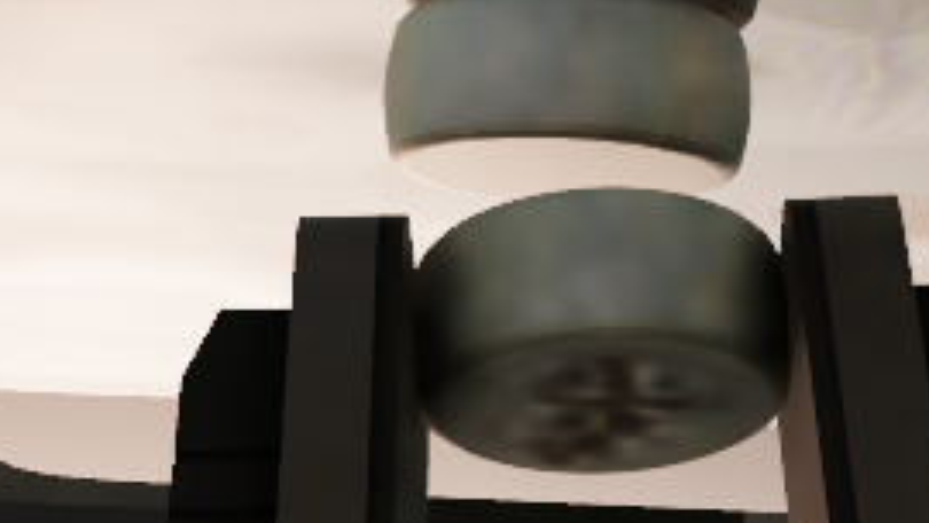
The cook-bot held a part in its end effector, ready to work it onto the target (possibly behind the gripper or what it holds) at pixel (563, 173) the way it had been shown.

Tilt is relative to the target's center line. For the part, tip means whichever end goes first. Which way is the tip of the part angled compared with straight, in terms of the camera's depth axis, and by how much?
Away from the camera, 17°

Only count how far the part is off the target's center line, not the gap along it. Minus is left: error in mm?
2 mm

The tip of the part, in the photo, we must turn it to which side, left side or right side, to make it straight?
right

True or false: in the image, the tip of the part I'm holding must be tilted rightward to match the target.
True

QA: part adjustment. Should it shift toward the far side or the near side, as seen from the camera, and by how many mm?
Far side, 5 mm

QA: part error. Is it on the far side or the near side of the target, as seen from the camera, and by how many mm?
Near side, 5 mm
